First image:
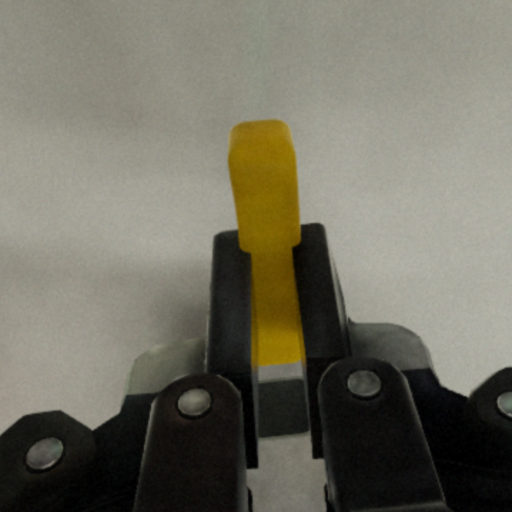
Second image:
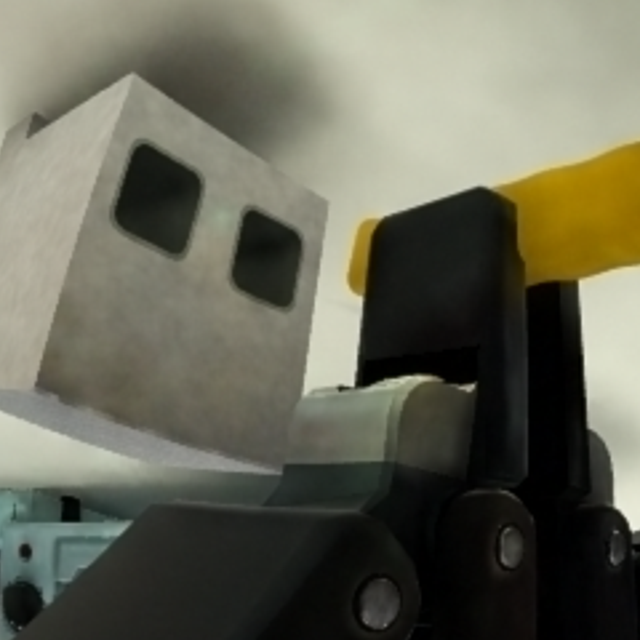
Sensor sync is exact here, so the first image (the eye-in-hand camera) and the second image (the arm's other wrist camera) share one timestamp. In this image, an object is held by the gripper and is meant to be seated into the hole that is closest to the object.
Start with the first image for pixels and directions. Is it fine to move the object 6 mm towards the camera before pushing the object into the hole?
No. That move goes the wrong way. Swing the object's rear end 3.1 deg away from the camera, pivoting on its leading end. Shift the object 6 mm away from the camera. Then slide it straight in.
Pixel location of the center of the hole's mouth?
(280, 407)
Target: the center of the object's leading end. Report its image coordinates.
(277, 347)
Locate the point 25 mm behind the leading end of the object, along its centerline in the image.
(269, 255)
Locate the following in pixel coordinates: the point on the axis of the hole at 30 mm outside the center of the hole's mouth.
(274, 308)
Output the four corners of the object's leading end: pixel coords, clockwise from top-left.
(253, 328), (300, 325), (303, 368), (253, 371)
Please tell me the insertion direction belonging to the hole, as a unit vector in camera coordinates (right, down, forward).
[0.03, 0.87, 0.50]
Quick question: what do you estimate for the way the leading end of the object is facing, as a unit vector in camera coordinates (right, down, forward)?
[0.04, 0.84, 0.54]
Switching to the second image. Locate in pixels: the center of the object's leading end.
(367, 267)
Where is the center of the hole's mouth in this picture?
(268, 259)
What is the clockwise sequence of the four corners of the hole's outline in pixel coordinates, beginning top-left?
(246, 203), (303, 235), (291, 313), (229, 284)
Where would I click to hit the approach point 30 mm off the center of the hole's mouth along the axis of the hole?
(395, 224)
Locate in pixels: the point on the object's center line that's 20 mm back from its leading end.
(471, 245)
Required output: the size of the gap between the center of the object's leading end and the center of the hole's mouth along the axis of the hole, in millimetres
25
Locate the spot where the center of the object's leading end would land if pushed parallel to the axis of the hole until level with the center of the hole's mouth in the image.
(263, 290)
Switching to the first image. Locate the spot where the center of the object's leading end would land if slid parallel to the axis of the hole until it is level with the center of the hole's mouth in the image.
(282, 429)
